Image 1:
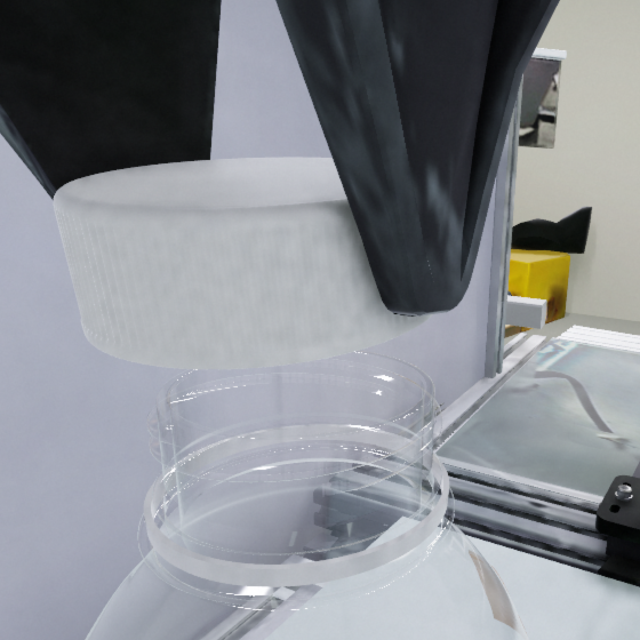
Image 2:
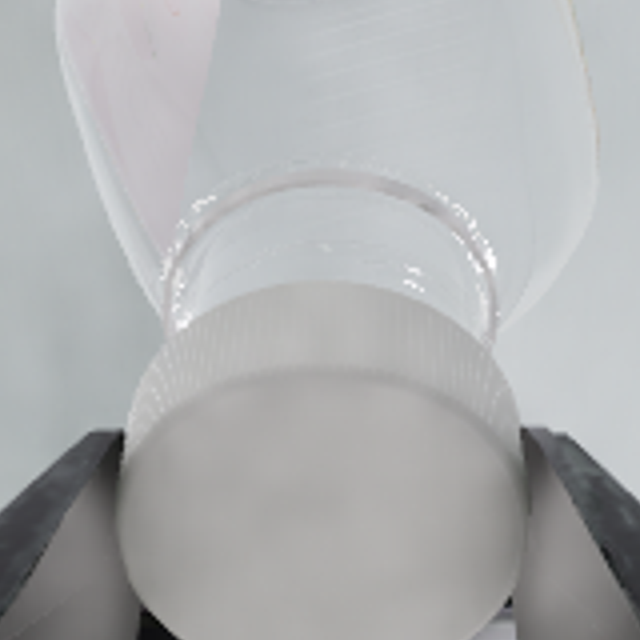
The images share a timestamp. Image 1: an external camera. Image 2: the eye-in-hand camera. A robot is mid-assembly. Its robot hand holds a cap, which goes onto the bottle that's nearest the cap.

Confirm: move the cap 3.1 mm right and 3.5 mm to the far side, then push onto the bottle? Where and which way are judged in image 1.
Not yet. Tilt the cap's tail end 5° right and 5° to the far side, pivoting on its leading end. Then make that move, and slide it straight on.
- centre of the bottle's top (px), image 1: (303, 384)
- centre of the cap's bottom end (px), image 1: (276, 301)
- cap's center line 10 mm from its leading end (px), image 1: (266, 224)
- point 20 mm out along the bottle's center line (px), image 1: (300, 243)
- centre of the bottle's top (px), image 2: (327, 403)
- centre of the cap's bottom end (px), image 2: (324, 450)
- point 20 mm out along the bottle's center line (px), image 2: (324, 527)
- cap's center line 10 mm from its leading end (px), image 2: (323, 507)
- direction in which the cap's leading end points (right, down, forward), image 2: [0.02, -0.48, 0.88]
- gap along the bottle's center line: 12.9 mm
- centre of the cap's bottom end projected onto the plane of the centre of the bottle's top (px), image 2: (326, 373)
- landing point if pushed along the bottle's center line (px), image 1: (280, 394)
